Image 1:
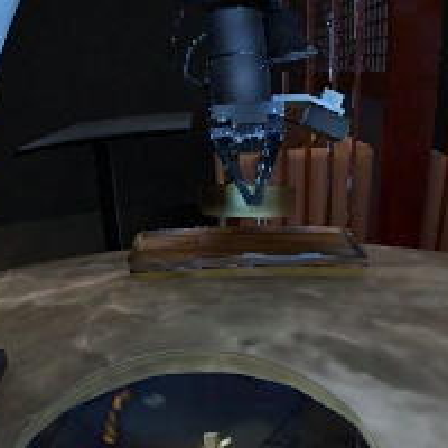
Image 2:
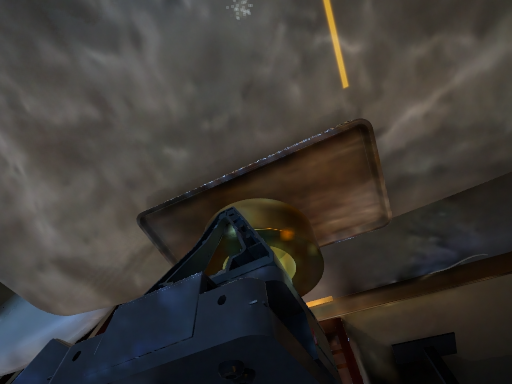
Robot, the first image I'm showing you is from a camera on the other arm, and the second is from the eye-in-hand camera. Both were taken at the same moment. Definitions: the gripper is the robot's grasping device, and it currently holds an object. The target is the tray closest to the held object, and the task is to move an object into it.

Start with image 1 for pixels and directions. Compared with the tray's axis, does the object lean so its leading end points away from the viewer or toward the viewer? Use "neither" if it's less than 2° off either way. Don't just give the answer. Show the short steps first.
If it were straight, the object would be seen about 76° from end-on
It's seen about 86° from end-on
Its back end leans 86 - 76 = 10° away from the viewer, so its leading end points toward the viewer
Answer: Toward

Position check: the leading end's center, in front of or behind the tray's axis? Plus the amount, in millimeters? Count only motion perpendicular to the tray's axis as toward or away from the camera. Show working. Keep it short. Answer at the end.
Image 1: leading end at (247, 214), tray at (245, 239)
Image 2: leading end at (258, 241), tray at (260, 220)
Let g be the gap along the axis, d the offset away from image 1's camera, and s the offset to the right in image 1
s ≈ 2.3 mm
In image 1 it looks 28.7 mm out along the axis: 0.96 g + 0.29 d = 28.7
In image 2 it looks 19.2 mm out along the axis: 0.53 g + 0.79 d + 0.32 s = 19.2
Solving: g = 28.6 mm, d = 4.2 mm
Answer: 4.2 mm behind
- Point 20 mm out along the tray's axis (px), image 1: (245, 222)
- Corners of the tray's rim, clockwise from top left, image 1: (140, 232), (343, 228), (366, 256), (129, 261)
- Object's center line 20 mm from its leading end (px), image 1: (247, 196)
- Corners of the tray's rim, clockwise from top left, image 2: (136, 219), (366, 120), (389, 222), (190, 286)
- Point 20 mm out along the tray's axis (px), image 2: (259, 232)
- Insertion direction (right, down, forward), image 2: [0.04, -0.41, 0.91]
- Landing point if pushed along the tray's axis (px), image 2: (259, 224)
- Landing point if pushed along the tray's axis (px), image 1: (248, 238)

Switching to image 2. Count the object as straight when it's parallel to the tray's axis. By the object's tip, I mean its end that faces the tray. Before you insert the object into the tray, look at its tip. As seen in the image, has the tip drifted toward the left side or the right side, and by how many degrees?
The left side, 3 degrees

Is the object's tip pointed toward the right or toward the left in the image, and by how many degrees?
Toward the left, 3°
